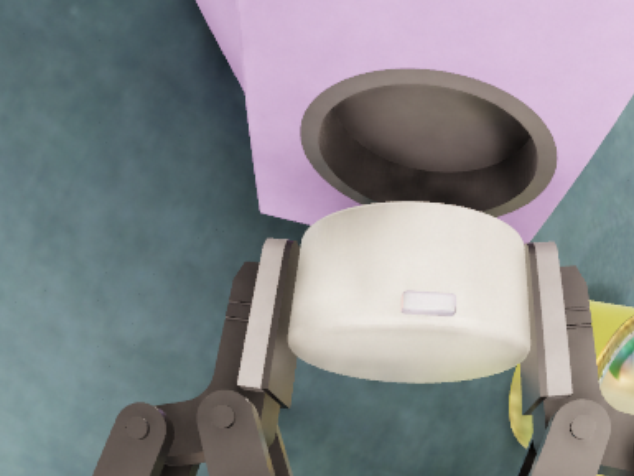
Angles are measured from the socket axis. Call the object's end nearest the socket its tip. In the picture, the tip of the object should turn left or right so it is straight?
right
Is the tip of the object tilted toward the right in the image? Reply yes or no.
no
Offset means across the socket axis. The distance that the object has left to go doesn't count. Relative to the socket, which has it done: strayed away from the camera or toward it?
away
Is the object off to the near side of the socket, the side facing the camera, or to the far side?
far
